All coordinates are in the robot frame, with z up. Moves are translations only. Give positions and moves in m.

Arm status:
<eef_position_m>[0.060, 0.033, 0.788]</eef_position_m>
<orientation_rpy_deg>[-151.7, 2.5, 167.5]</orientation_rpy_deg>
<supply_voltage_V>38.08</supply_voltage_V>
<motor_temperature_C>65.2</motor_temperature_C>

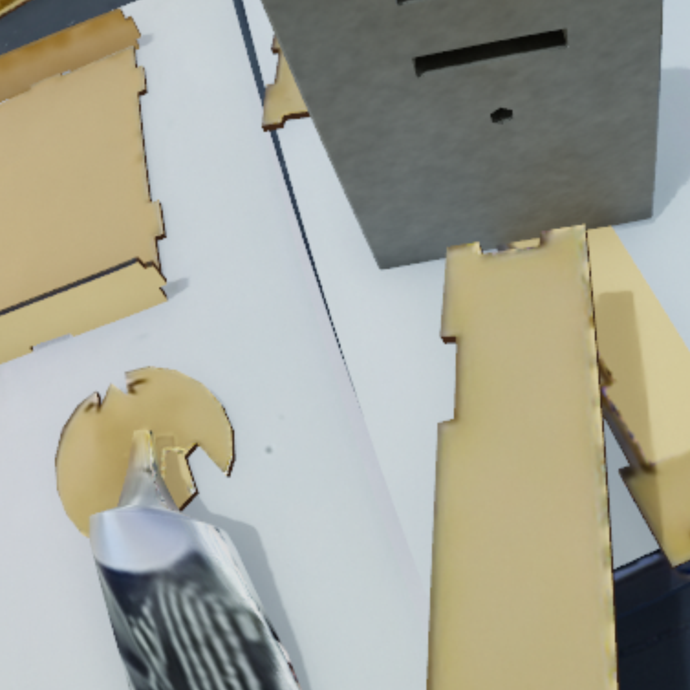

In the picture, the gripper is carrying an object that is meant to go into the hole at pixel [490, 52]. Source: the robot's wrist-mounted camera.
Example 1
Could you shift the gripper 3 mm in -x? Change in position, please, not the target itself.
[-0.003, 0.000, 0.000]
